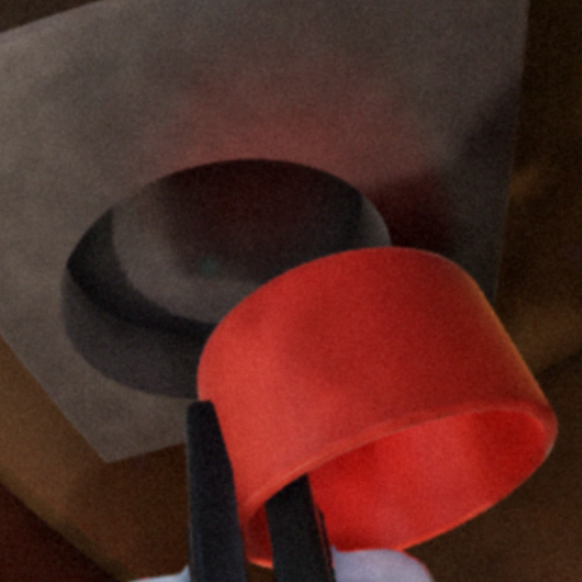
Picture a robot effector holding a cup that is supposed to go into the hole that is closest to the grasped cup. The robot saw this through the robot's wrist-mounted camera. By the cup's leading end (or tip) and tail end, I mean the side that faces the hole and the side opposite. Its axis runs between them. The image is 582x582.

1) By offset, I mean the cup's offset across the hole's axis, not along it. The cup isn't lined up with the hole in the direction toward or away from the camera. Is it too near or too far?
Too far
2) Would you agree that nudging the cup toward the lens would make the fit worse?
No
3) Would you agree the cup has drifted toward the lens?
No
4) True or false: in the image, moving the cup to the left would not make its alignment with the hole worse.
True
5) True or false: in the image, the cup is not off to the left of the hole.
True
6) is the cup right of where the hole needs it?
yes
